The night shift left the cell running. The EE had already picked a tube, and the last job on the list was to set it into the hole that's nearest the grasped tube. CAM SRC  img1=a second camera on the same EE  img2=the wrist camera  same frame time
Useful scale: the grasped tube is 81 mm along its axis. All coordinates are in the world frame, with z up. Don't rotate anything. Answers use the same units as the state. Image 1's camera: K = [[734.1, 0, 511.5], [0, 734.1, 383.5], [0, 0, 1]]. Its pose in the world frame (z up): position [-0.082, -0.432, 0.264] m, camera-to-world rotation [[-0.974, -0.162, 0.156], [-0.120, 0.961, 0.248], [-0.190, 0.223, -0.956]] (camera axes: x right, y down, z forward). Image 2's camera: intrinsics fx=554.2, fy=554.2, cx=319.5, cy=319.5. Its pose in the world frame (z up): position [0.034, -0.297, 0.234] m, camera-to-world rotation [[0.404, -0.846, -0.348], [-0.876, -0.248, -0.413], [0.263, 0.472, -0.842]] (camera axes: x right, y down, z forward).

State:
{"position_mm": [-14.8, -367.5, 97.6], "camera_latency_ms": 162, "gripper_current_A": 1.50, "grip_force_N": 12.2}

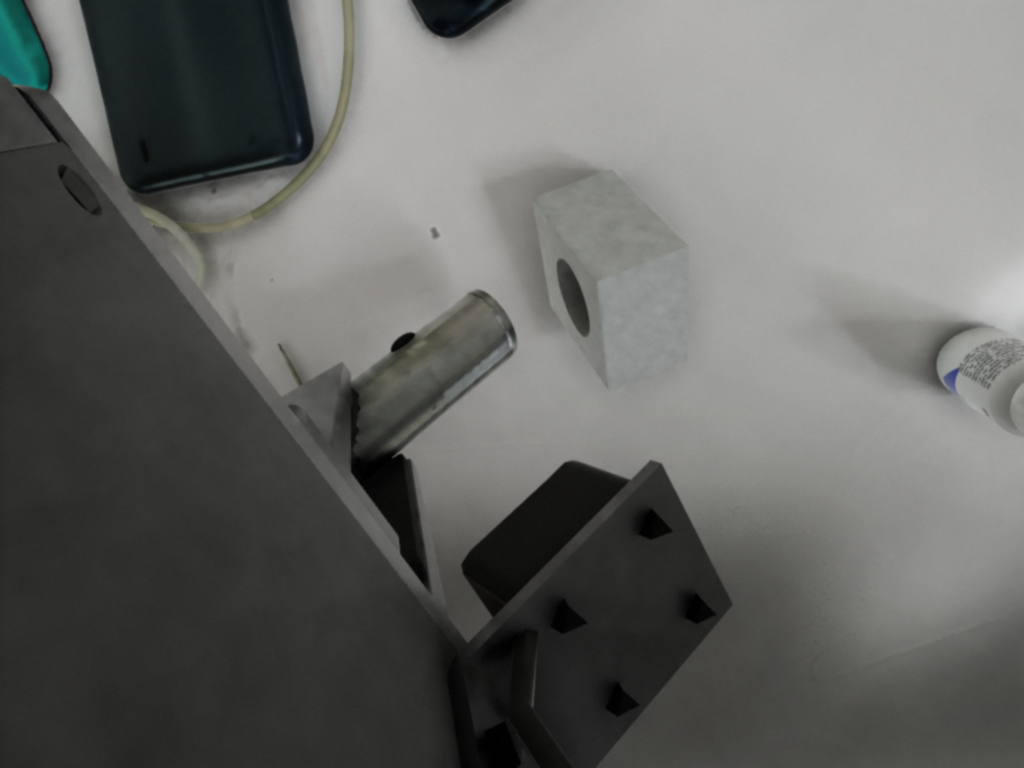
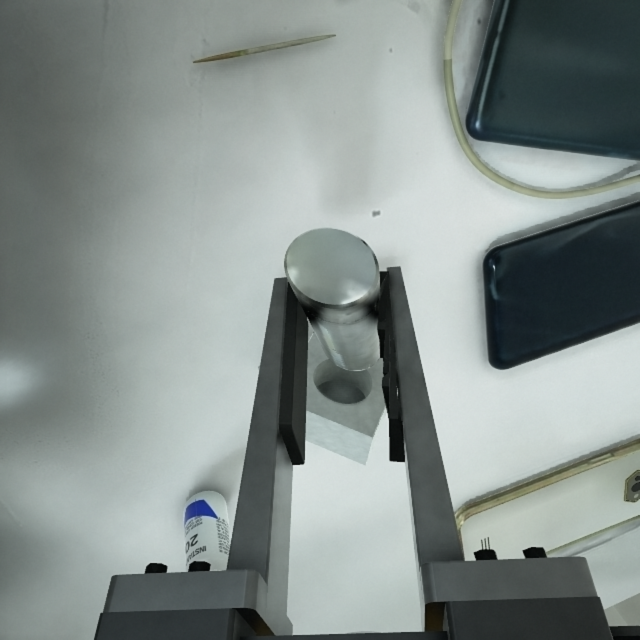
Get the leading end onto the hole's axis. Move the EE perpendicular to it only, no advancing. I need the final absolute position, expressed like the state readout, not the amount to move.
[-15.6, -366.0, 97.7]

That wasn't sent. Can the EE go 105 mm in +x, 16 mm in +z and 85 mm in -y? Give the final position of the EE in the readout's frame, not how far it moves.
[90.2, -452.5, 113.6]
